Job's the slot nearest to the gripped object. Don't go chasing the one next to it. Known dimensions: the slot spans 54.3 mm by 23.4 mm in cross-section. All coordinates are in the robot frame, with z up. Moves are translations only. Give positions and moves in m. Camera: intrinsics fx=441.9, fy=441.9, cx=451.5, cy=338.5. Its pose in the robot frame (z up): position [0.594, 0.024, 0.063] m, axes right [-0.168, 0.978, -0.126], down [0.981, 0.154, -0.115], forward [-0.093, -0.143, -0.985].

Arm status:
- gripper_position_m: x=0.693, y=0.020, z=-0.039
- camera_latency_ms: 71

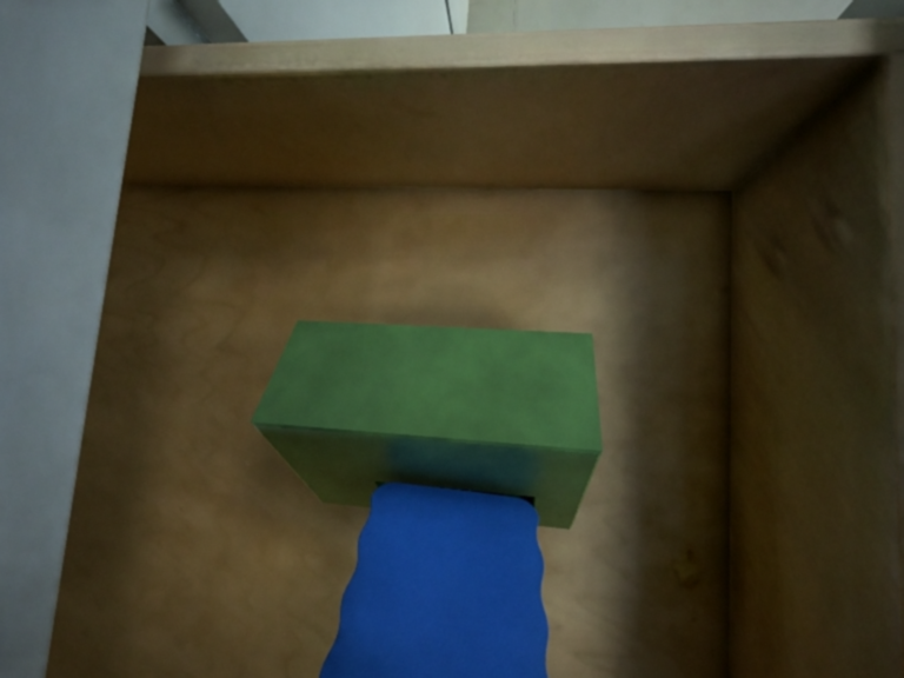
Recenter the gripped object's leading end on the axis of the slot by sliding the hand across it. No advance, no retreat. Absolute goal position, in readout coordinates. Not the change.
x=0.696, y=0.020, z=-0.044
